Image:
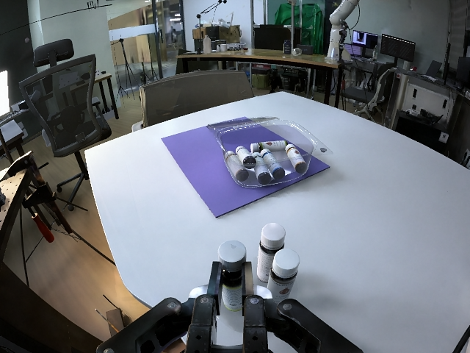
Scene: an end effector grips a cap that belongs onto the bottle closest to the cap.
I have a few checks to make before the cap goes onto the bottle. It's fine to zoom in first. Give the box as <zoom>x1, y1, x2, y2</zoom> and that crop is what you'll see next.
<zoom>200, 210, 300, 310</zoom>
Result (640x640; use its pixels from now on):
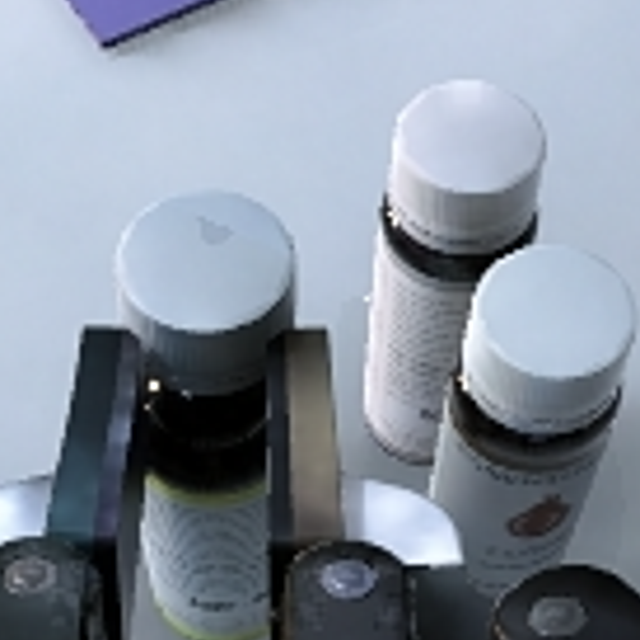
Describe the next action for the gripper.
Shift the cap 2.1 mm towards the camera. Then guide it straight on.
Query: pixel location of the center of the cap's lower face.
(207, 321)
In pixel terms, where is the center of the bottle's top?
(210, 375)
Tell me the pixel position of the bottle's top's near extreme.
(214, 430)
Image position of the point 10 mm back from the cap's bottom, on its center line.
(206, 275)
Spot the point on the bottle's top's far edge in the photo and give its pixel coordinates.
(206, 323)
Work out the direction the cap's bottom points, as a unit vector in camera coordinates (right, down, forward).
[0.01, 0.81, 0.58]
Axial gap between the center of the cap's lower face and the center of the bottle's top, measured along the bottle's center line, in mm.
9.3 mm
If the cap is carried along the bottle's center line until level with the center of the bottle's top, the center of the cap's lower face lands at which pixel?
(210, 361)
